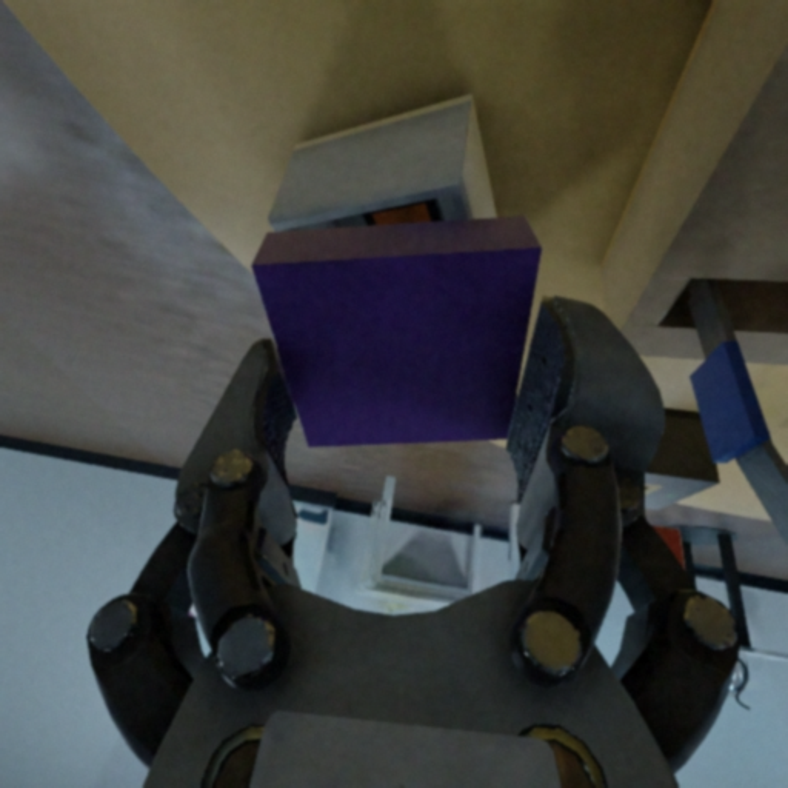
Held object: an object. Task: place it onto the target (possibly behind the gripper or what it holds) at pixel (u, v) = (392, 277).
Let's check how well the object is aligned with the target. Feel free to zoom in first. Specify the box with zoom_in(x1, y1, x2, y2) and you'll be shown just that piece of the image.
zoom_in(110, 110, 600, 600)
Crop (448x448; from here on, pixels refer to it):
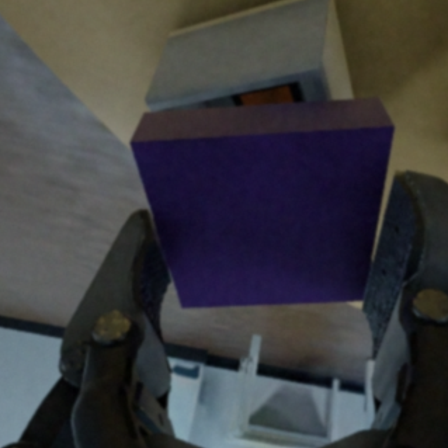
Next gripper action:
Swing the object's rear end 5.6 degrees left and 20.1 degrees farther from the camera, pivoting on its leading end. Roll it 15.1 degrees counterclockwise, as seen from its rear end. Shift the object 5.8 mm left and 1.7 mm closer to the camera. Then slide it straight on.
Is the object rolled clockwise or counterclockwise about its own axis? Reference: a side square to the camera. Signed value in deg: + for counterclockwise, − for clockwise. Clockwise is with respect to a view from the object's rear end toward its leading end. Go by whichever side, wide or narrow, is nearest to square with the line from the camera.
+2.6
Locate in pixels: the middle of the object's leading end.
(266, 201)
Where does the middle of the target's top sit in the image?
(258, 153)
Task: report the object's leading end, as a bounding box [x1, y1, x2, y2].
[143, 96, 380, 274]
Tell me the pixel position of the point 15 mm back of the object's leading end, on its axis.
(267, 230)
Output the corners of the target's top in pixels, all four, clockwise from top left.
(142, 104), (320, 65), (354, 195), (220, 207)
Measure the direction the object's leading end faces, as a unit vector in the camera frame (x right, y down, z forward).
[0.01, -0.69, 0.72]
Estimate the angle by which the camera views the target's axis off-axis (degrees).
49.3 degrees
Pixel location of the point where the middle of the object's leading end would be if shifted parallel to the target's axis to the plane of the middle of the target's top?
(273, 159)
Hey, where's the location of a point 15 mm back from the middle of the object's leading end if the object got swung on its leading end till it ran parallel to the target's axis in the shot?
(260, 240)
